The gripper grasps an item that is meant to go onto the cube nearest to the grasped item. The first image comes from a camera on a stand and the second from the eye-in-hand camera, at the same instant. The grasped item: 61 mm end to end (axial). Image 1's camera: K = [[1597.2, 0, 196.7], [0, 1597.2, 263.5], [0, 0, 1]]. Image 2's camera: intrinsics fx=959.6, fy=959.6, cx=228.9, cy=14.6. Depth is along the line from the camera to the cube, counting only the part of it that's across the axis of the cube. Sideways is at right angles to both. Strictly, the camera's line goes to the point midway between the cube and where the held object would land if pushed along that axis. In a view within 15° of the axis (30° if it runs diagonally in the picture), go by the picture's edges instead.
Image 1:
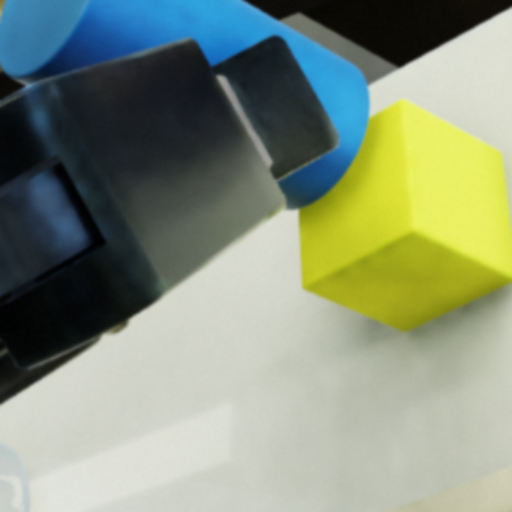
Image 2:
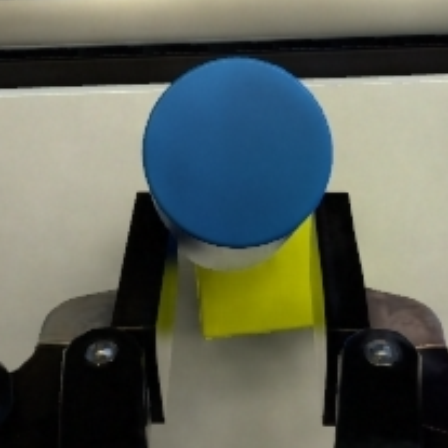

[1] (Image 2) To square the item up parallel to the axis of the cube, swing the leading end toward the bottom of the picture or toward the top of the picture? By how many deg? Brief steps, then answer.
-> Leading end at (228, 199)
50 mm back along its center line: (239, 162)
If it were straight, that would be at (239, 170)
The difference has a component of 7.4 px toward the top of the picture
At about 6.02 px/mm, that's 7.4 / 6.02 = 1.2 mm
Its back end leans asin(1.2 / 50) = 1° that way, so its leading end points toward the bottom of the picture
=> up, 1°
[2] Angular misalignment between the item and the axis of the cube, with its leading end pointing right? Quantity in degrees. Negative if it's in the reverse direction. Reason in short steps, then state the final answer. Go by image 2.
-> Leading end at (228, 199)
50 mm back along its center line: (239, 162)
If it were straight, that would be at (239, 170)
The difference has a component of 0.5 px left
At about 5.99 px/mm, that's 0.5 / 5.99 = 0.1 mm
Its back end leans asin(0.1 / 50) = 0° that way
=> 0
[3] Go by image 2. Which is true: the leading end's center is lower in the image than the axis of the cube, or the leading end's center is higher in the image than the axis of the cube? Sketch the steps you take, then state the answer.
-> Leading end at (228, 199), cube at (261, 264)
Gap along the axis ≈ 3.0 mm
Pushed straight on, it lands at (227, 201)
Its miss has a component of 63.2 px toward the top of the picture
Scale that way ≈ 4.7 px/mm
Offset = 63.2 / 4.7 = 13.4 mm
=> higher
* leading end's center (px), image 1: (312, 135)
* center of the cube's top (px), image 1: (350, 193)
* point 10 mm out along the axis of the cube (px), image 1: (310, 173)
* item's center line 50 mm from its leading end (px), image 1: (100, 21)
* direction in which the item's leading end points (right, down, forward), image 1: [0.76, 0.34, 0.56]
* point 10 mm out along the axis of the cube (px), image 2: (264, 262)
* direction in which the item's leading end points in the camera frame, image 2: [-0.04, 0.31, 0.95]
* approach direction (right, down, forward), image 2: [-0.04, 0.28, 0.96]
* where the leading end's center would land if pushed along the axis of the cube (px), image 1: (324, 141)
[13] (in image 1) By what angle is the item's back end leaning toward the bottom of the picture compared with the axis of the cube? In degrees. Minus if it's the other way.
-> -1
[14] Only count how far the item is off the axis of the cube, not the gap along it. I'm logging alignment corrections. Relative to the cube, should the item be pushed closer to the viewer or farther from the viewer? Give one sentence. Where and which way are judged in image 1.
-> It should be pushed closer to the viewer.
